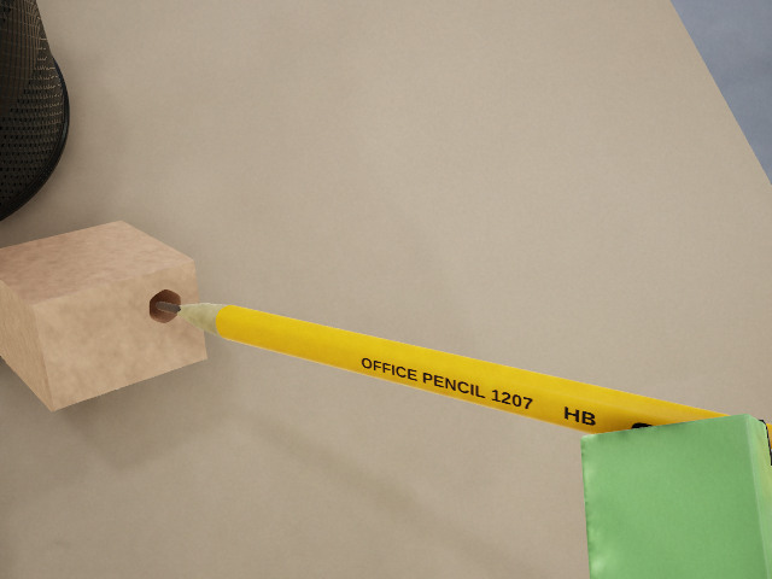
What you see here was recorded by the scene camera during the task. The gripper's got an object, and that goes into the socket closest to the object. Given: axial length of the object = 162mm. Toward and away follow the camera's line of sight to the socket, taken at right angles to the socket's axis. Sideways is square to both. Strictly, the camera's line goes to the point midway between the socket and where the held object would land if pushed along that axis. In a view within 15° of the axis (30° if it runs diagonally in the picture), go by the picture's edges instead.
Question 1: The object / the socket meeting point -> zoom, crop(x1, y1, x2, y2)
crop(70, 260, 210, 400)
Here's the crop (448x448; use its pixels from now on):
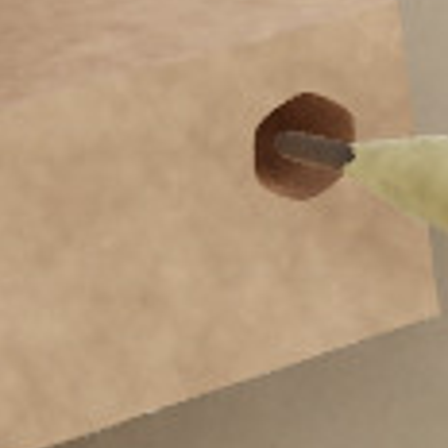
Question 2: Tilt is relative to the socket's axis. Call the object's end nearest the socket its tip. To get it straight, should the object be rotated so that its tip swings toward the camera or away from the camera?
Away from the camera
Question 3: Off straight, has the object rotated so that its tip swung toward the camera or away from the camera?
Toward the camera
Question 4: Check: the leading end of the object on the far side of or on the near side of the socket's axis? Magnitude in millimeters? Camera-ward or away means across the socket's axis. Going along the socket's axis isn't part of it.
Near side, 4 mm
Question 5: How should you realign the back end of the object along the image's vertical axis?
Tilt it down
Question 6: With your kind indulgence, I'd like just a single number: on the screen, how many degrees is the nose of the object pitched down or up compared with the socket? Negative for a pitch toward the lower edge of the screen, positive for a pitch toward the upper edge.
-12°
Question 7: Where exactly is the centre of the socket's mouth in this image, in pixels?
(304, 146)
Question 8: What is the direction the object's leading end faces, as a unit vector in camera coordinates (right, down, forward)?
[-0.75, -0.13, 0.65]
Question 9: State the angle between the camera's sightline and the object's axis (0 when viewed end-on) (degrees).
36°
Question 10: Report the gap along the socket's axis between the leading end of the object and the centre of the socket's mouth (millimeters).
3 mm
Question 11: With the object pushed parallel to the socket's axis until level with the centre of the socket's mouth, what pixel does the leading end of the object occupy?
(261, 130)
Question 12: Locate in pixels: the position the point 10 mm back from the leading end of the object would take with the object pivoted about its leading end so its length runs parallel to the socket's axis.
(341, 183)
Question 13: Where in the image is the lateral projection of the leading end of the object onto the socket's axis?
(322, 158)
